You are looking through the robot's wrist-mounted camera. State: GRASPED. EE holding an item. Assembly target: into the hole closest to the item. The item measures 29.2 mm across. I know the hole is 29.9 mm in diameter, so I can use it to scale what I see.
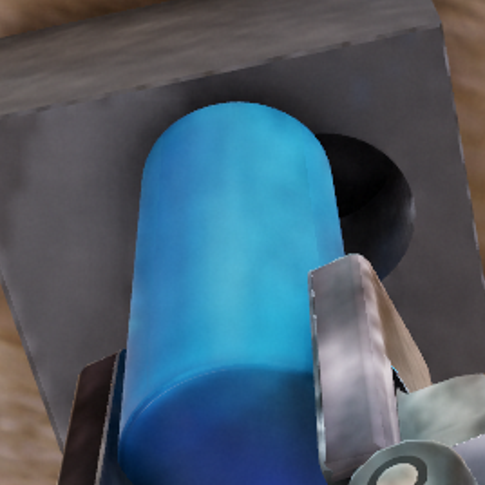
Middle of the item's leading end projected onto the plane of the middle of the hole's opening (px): (237, 178)
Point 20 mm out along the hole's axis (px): (328, 282)
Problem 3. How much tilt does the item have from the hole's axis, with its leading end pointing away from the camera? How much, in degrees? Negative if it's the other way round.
-7
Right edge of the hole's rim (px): (415, 215)
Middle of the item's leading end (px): (237, 183)
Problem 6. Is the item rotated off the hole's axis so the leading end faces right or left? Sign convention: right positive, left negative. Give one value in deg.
-1
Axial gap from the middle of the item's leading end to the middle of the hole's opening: 2.1 mm
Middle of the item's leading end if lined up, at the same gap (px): (321, 226)
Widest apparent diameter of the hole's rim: 189 px
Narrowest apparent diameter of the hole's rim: 167 px
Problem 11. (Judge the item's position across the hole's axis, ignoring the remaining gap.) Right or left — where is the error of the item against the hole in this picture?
Left
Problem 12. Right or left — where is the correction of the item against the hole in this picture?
Right
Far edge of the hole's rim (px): (323, 301)
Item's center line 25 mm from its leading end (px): (240, 279)
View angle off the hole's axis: 27°
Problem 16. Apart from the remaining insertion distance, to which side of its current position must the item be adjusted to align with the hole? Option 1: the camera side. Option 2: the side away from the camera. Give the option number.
2
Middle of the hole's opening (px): (320, 220)
